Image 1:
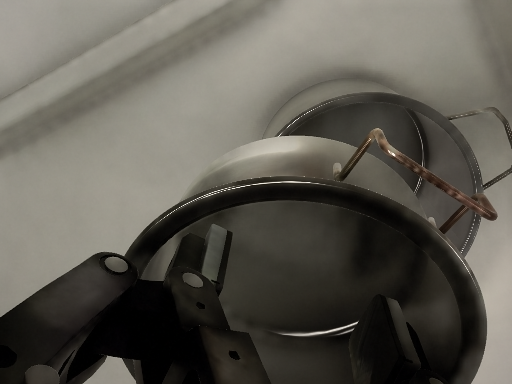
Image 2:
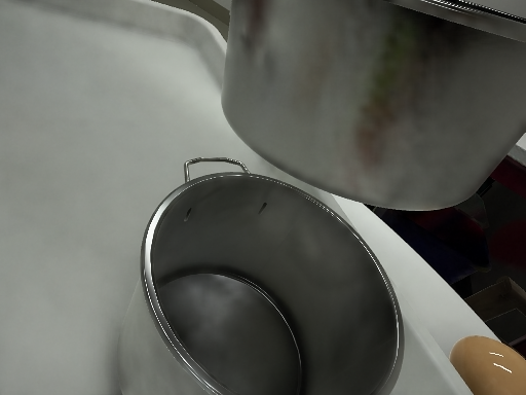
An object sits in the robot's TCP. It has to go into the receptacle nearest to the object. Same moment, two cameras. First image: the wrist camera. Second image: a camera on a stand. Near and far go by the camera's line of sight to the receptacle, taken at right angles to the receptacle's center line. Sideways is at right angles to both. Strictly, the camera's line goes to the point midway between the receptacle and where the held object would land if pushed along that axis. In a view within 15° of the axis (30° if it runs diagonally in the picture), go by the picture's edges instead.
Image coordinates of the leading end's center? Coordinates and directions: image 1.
[298, 246]
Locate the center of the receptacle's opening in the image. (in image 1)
[364, 211]
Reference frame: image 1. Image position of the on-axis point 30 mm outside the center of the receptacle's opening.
[378, 241]
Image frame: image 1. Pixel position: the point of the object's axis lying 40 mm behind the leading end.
[292, 329]
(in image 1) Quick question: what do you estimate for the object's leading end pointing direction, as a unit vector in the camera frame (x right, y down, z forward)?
[0.11, -0.50, 0.86]
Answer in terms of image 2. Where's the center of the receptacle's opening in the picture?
[286, 269]
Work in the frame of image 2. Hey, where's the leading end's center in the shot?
[344, 134]
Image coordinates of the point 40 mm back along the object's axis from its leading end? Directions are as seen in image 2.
[397, 5]
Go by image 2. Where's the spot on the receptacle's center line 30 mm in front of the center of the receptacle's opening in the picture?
[332, 212]
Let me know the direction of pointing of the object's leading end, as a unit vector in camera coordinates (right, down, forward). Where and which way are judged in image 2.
[-0.23, 0.78, 0.57]
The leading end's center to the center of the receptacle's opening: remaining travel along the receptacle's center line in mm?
40.3 mm
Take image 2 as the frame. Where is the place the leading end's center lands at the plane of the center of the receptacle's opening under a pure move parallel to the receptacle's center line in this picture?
[289, 212]
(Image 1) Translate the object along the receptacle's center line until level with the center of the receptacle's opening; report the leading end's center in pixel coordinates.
[292, 205]
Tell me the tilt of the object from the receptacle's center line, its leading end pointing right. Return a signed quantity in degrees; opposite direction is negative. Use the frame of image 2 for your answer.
13
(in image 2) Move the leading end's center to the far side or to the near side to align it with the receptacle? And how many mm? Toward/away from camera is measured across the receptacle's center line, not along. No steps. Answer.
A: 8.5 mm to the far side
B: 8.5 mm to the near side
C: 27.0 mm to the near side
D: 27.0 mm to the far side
C
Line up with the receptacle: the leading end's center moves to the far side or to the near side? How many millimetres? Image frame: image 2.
near side, 27.0 mm
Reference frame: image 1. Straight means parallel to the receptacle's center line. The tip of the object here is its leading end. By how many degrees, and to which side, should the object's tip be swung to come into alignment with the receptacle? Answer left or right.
9 degrees, left
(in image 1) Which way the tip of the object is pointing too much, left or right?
It points too much to the right.
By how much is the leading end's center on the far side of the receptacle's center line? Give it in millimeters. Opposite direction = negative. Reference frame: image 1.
-11.7
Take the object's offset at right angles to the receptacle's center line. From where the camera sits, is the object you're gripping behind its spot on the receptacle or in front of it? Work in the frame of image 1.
In front
